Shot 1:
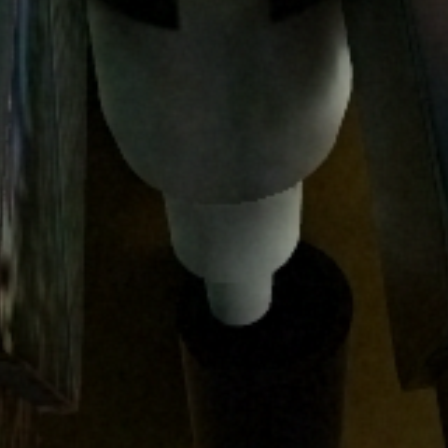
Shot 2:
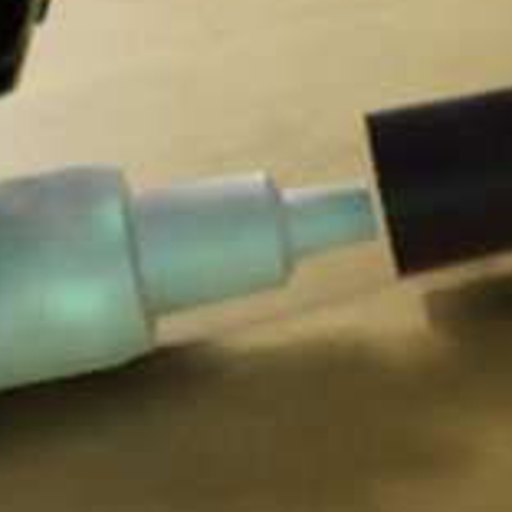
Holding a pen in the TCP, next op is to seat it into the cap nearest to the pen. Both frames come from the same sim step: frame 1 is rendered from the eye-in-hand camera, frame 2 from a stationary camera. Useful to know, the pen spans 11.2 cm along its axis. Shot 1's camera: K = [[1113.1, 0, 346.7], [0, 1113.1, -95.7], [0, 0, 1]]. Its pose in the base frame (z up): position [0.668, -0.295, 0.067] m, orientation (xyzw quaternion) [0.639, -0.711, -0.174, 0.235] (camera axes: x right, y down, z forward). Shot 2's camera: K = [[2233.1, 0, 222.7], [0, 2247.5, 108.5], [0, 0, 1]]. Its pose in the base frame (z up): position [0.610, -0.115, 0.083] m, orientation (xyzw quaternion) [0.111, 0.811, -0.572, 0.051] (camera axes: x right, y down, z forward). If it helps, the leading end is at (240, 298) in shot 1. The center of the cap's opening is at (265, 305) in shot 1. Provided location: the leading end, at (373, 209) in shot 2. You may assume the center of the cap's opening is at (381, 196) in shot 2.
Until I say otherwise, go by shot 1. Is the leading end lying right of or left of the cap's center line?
Left
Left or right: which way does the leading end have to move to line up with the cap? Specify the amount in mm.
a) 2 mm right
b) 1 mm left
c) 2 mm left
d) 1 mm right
a
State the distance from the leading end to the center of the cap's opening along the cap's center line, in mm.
1 mm
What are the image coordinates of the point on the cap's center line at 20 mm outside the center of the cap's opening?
(260, 127)
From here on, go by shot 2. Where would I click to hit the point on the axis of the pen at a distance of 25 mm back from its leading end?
(83, 267)
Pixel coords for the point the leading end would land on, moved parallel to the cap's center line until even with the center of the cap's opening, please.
(383, 207)
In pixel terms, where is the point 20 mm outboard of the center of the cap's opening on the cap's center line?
(151, 244)
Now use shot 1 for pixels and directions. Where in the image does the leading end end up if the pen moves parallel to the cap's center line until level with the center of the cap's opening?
(240, 306)
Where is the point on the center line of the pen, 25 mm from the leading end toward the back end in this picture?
(226, 69)
